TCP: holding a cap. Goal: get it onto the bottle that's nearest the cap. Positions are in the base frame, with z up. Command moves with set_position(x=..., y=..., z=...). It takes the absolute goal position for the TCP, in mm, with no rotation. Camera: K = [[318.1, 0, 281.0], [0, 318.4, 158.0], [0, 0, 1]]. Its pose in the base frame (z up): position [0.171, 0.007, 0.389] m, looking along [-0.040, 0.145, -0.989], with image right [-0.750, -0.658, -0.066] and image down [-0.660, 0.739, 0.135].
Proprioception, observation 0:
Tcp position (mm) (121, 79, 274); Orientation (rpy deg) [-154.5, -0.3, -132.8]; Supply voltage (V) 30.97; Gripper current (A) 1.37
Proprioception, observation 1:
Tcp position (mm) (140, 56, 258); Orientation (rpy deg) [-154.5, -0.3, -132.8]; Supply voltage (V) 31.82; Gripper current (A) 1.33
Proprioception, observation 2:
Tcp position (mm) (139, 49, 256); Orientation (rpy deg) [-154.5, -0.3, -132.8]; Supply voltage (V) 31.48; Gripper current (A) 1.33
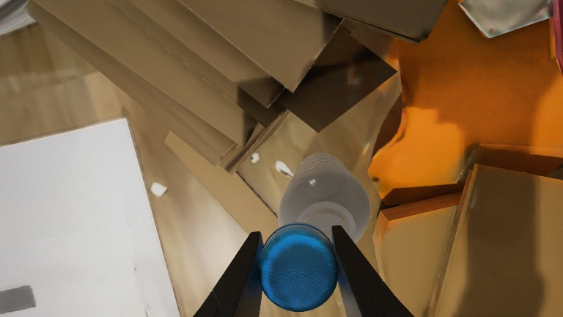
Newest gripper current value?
1.33 A

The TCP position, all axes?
(139, 49, 256)

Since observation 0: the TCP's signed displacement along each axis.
(18, -30, -18)
